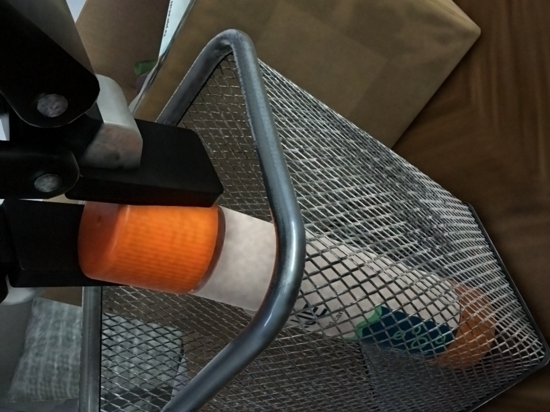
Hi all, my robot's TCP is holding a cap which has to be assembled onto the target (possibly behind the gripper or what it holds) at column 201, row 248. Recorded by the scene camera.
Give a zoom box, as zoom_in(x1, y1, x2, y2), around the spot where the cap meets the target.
zoom_in(90, 160, 280, 350)
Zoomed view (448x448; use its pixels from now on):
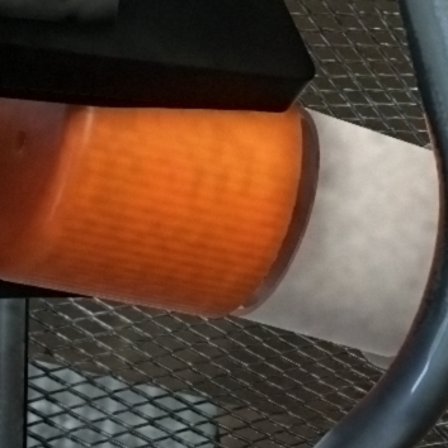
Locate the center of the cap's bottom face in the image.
(234, 190)
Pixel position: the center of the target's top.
(262, 208)
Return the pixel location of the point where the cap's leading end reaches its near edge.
(296, 207)
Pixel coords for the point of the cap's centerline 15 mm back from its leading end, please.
(106, 161)
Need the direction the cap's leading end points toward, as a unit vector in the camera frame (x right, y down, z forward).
[0.80, 0.23, 0.56]
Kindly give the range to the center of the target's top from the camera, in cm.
16.4 cm
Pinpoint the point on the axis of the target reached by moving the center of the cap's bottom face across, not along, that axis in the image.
(231, 199)
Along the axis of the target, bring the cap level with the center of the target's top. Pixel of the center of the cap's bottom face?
(265, 199)
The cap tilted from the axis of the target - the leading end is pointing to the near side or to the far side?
far side
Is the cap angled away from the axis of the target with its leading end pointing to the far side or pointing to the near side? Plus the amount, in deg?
far side, 4°
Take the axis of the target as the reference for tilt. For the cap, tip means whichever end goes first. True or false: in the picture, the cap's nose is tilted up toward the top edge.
True
